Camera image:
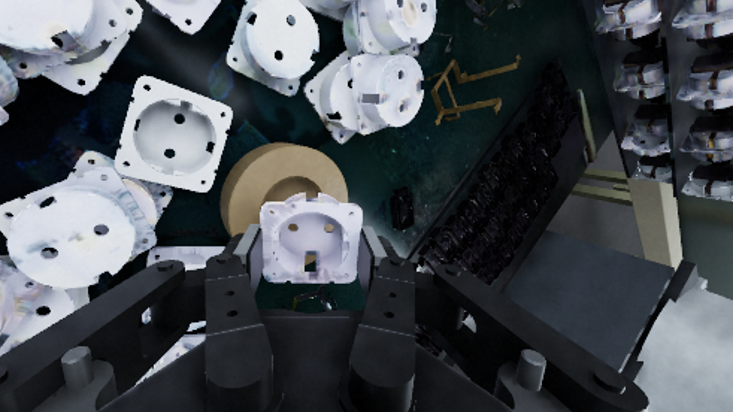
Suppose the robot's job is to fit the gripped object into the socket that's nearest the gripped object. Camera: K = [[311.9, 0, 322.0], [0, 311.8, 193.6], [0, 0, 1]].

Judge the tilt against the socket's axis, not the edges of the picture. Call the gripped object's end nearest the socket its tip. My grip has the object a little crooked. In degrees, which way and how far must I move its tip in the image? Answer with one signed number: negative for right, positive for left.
26.0°

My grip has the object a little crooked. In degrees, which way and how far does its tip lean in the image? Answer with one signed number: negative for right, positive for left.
-26.0°

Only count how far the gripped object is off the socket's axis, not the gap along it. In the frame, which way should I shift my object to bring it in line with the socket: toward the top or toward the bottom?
top

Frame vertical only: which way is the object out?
Toward the bottom

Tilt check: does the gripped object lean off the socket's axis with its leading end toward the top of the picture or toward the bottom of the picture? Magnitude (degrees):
9.7° up
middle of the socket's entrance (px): (294,210)
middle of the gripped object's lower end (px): (311,226)
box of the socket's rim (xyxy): [259, 176, 325, 244]
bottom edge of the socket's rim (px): (295,243)
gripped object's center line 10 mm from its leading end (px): (311,236)
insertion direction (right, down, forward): [-0.47, -0.22, 0.85]
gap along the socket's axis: 23.7 mm
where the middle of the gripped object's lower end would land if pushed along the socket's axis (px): (293,214)
